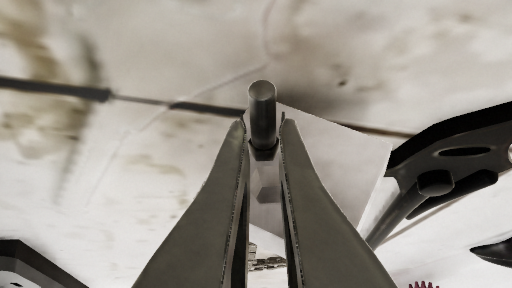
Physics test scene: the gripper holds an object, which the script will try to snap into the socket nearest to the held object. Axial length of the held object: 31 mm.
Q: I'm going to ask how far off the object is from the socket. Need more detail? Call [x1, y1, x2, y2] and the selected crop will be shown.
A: [140, 50, 320, 230]
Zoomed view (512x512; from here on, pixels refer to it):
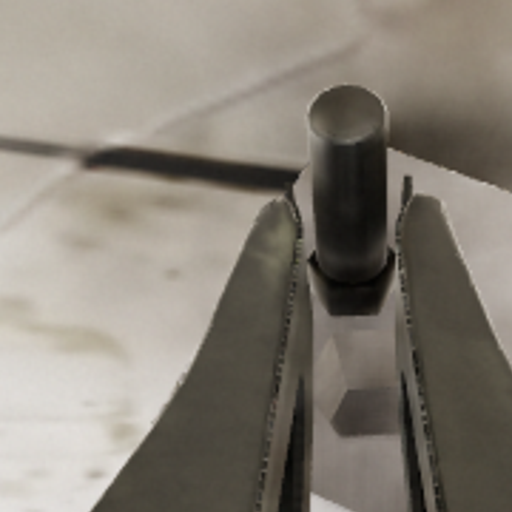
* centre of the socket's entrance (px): (369, 381)
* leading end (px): (353, 286)
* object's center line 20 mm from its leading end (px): (349, 181)
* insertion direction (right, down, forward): [0.12, 0.48, 0.87]
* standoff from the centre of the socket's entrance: 15 mm
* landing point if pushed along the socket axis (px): (364, 339)
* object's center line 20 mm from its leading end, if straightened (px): (334, 200)
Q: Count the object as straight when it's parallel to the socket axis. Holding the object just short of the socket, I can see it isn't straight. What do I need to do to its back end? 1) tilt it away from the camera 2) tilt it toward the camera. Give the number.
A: 2
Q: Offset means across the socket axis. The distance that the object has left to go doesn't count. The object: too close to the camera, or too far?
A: Too far
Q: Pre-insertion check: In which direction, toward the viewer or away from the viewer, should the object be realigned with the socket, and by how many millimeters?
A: Toward the viewer, 6 mm
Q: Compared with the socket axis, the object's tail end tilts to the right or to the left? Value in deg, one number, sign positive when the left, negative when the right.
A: -6
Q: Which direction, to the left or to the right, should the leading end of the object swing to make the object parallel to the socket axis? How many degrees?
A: 6 deg right
